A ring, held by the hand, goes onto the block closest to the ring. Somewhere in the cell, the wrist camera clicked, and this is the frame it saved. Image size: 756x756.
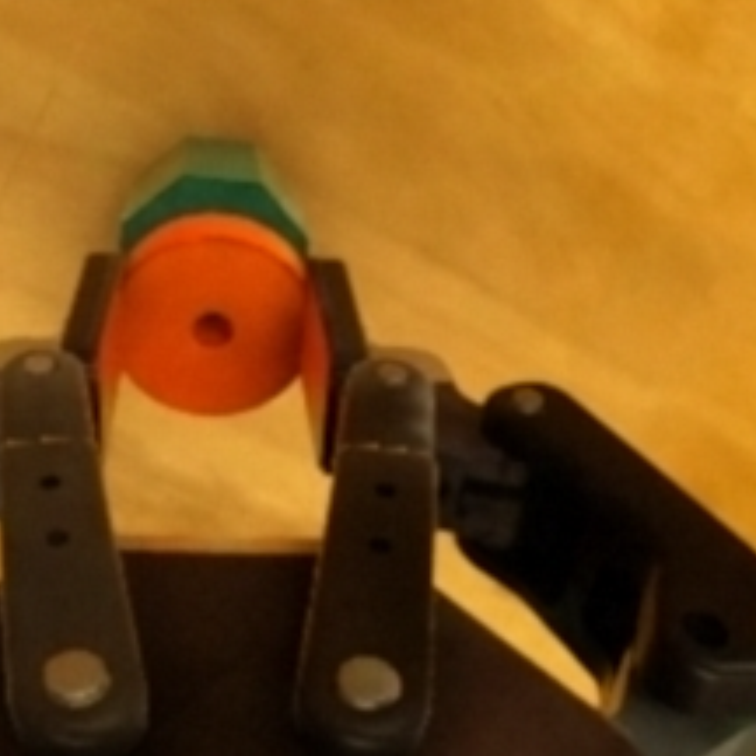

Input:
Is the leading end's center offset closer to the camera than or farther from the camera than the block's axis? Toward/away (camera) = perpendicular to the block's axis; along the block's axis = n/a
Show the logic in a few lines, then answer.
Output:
Leading end at (213, 306), block at (212, 269)
Gap along the axis ≈ 12.6 mm
Pushed straight on, it lands at (212, 281)
Its miss has a component of 12.0 px farther from the camera
Scale that way ≈ 4.75 px/mm
Offset = 12.0 / 4.75 = 2.5 mm
=> Farther
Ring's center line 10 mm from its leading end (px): (213, 332)
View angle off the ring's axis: 28°
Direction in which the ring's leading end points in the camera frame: [-0.04, -0.47, 0.88]
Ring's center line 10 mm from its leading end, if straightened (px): (213, 327)
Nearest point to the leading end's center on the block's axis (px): (213, 293)
